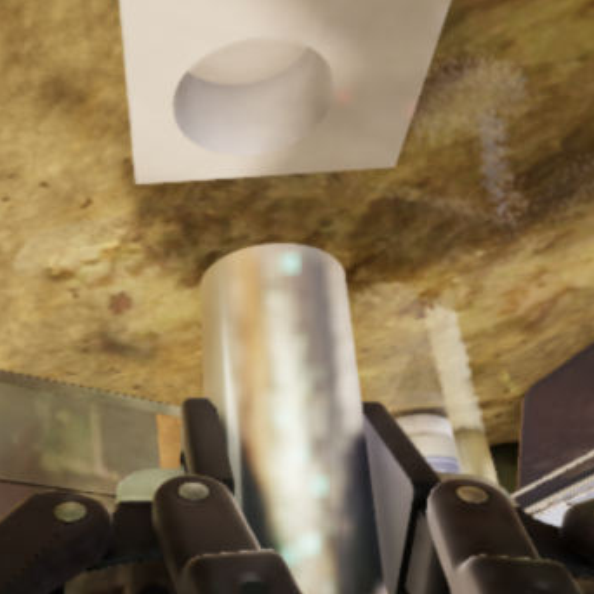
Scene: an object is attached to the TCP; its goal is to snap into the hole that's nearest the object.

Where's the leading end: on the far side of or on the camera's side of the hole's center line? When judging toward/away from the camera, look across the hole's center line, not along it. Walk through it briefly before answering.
Leading end at [271, 281], hole at [253, 101]
Gap along the axis ≈ 36.0 mm
Pushed straight in, it lands at [253, 153]
Its miss has a component of 51.4 px away from the camera
Scale that way ≈ 2.93 px/mm
Offset = 51.4 / 2.93 = 17.5 mm
Final answer: Far side
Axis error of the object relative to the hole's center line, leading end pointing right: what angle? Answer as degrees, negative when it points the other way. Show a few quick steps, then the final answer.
Leading end at [271, 281]
50 mm back along its center line: [289, 505]
If it were straight, that would be at [303, 504]
The difference has a component of 14.1 px left
At about 5.3 px/mm, that's 14.1 / 5.3 = 2.7 mm
Its back end leans asin(2.7 / 50) = 3° that way, so its leading end points right
Final answer: 3
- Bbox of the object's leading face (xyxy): [200, 241, 344, 315]
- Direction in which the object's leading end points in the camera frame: [0.00, -0.88, 0.47]
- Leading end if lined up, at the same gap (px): [273, 235]
